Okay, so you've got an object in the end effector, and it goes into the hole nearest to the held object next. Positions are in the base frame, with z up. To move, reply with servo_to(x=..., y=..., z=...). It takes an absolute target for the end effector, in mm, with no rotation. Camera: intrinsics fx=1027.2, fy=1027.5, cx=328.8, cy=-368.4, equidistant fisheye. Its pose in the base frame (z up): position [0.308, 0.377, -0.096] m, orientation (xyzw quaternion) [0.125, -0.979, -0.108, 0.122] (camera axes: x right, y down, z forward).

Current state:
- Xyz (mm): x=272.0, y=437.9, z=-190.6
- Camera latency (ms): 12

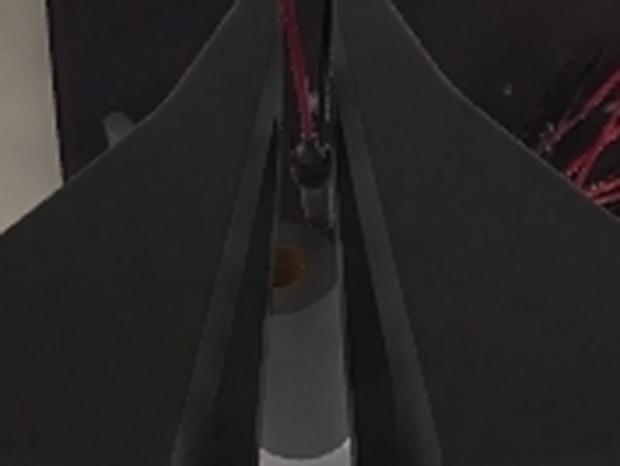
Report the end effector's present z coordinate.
-190.6
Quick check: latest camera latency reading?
12 ms
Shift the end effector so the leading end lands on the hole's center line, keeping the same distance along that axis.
servo_to(x=278.8, y=440.4, z=-184.7)
